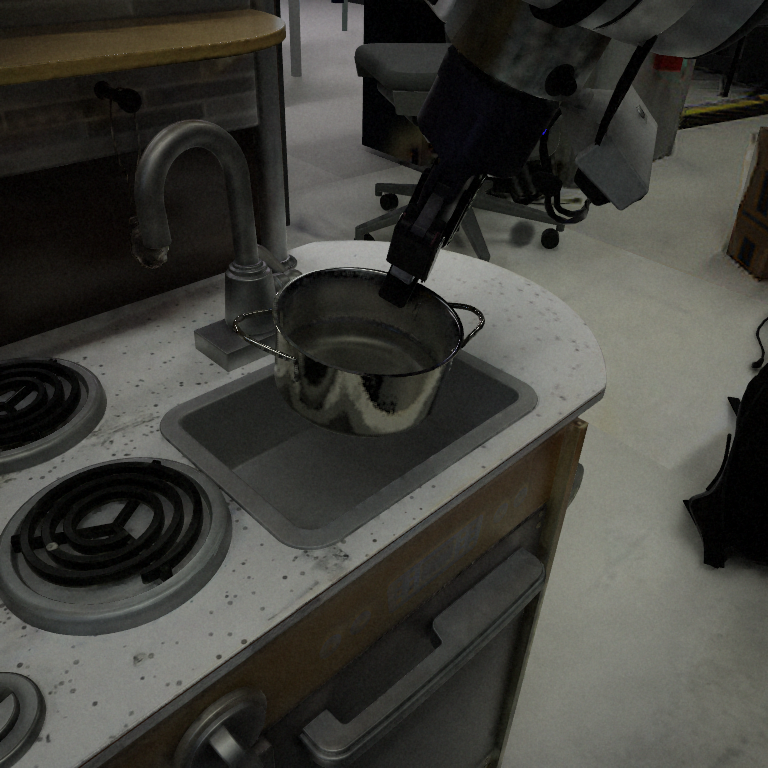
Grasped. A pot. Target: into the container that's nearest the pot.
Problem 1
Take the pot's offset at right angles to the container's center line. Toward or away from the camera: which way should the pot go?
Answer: Away from the camera
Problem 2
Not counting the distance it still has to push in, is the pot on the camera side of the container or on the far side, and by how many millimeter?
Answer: On the camera side, 21.9 mm.
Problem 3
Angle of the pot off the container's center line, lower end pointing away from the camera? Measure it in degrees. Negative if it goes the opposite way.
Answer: 4
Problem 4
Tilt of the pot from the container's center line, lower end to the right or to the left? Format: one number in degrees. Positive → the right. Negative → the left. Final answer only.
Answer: -7
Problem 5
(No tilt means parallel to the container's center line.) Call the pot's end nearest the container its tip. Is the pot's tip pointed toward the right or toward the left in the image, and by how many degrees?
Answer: Toward the left, 7°
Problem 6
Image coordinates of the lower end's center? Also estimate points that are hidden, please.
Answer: (356, 387)
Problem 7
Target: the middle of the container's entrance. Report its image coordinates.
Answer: (356, 406)
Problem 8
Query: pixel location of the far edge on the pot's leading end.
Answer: (357, 345)
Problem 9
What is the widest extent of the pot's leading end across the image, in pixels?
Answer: 143
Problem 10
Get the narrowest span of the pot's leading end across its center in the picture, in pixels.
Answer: 90
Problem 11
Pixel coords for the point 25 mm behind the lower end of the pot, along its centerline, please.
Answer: (361, 360)
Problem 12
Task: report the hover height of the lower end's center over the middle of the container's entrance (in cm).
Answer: 3.32
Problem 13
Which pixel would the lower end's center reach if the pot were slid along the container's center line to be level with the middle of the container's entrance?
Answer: (356, 423)
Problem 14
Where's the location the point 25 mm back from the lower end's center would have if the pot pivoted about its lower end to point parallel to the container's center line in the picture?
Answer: (357, 358)
